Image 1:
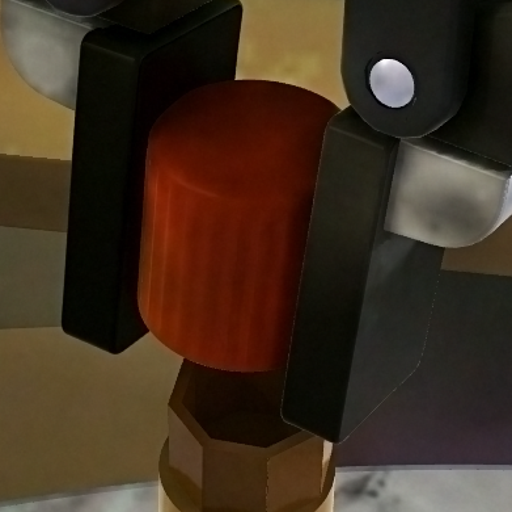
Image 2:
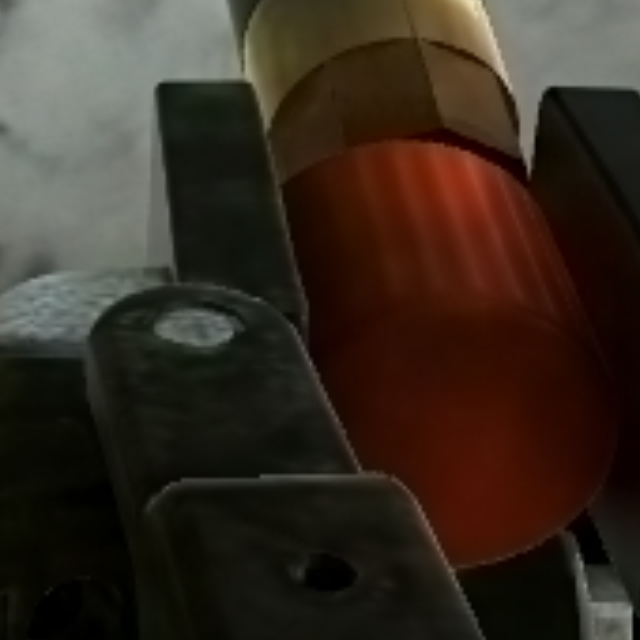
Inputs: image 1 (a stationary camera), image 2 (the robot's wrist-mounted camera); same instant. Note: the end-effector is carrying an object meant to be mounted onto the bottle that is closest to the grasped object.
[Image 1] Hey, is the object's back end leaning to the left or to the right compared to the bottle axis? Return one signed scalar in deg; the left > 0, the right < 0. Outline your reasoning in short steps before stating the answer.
Leading end at (241, 300)
20 mm back along its center line: (249, 152)
If it were straight, that would be at (244, 161)
The difference has a component of 5.3 px to the right
At about 9.8 px/mm, that's 5.3 / 9.8 = 0.5 mm
Its back end leans asin(0.5 / 20) = 1° that way, so its leading end points to the left
=> -1

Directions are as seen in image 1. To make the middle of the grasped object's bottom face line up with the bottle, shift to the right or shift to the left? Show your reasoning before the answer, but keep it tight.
Leading end at (241, 300), bottle at (252, 393)
Gap along the axis ≈ 9.5 mm
Pushed straight on, it lands at (240, 359)
Its miss has a component of 13.2 px to the left
Scale that way ≈ 8.93 px/mm
Offset = 13.2 / 8.93 = 1.5 mm
=> right

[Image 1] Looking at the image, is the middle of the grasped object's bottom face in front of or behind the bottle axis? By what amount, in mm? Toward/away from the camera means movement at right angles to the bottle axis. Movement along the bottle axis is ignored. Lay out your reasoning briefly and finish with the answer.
Image 1: leading end at (241, 300), bottle at (252, 393)
Image 2: leading end at (394, 272), bottle at (418, 227)
Let g be the gap along the axis, d the offset away from image 1's camera, and s the offset to the right in image 1
s ≈ -1.5 mm
In image 1 it looks 10.1 mm out along the axis: 0.67 g + 0.74 d = 10.1
In image 2 it looks 2.7 mm out along the axis: 0.65 g - 0.74 d - 0.16 s = 2.7
Solving: g = 9.5 mm, d = 5.0 mm
=> 5.0 mm behind

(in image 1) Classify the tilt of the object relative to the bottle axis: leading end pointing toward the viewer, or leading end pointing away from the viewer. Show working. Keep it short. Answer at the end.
Leading end at (241, 300)
20 mm back along its center line: (249, 152)
If it were straight, that would be at (244, 161)
The difference has a component of 9.4 px away from the viewer
At about 6.32 px/mm, that's 9.4 / 6.32 = 1.5 mm
Its back end leans asin(1.5 / 20) = 4° that way, so its leading end points toward the viewer
=> toward
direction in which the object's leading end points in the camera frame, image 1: [-0.10, 0.77, 0.62]
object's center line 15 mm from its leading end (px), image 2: (430, 405)
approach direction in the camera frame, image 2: [-0.06, -0.59, 0.81]
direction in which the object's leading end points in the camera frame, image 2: [-0.04, -0.53, 0.85]
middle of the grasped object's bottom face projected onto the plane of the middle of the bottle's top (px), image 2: (373, 190)
